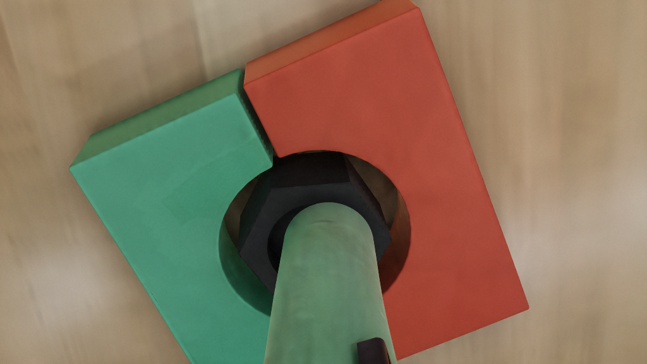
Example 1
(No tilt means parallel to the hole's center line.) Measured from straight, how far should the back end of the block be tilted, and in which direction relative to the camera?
8°, away from the camera
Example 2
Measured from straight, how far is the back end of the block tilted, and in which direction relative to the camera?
8°, toward the camera
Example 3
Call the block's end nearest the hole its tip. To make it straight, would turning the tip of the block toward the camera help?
Yes
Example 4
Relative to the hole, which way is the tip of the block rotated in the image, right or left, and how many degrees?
Right, 3 degrees
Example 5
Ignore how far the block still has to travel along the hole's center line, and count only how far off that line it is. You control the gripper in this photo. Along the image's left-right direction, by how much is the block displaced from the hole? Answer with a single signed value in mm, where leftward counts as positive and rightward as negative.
-5.9 mm
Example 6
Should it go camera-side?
No.
